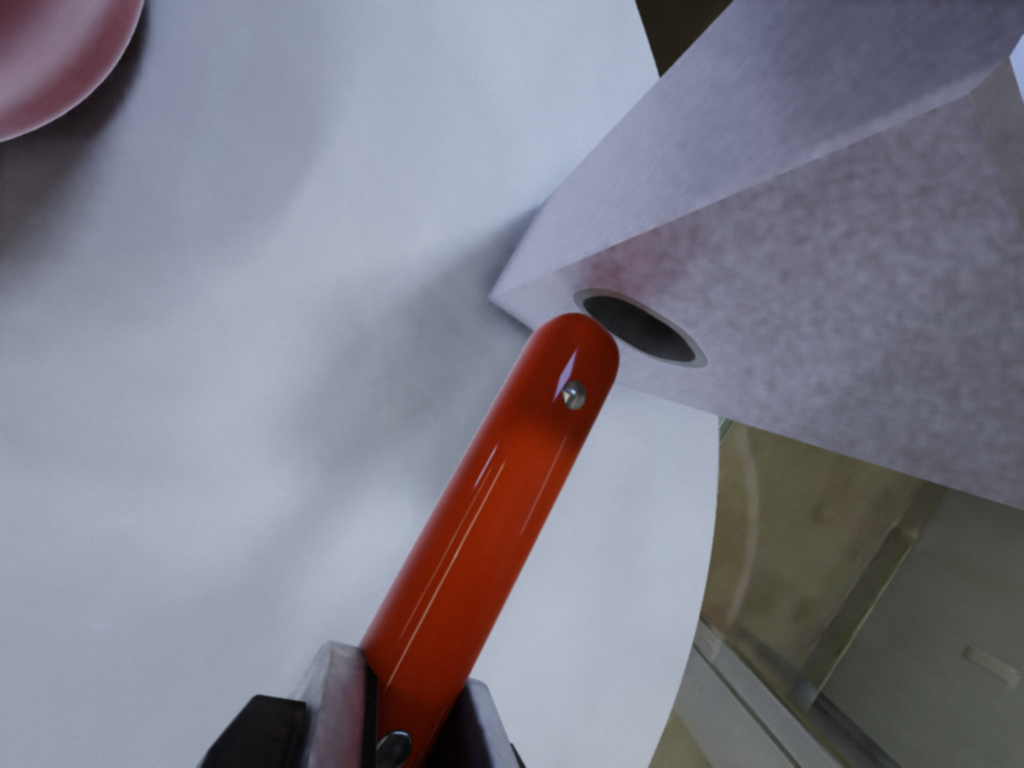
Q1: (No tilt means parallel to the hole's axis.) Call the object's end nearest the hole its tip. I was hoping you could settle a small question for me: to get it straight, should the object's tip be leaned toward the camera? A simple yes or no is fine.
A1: Yes

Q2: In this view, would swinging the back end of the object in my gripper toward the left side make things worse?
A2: No

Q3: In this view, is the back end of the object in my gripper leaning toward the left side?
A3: No

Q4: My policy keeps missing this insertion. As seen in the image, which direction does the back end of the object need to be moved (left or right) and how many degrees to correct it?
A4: Left, 3.3 degrees

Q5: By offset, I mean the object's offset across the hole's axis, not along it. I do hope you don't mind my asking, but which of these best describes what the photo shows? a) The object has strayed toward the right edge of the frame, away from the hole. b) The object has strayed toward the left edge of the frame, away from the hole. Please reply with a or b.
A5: b

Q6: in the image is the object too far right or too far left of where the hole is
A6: too far left
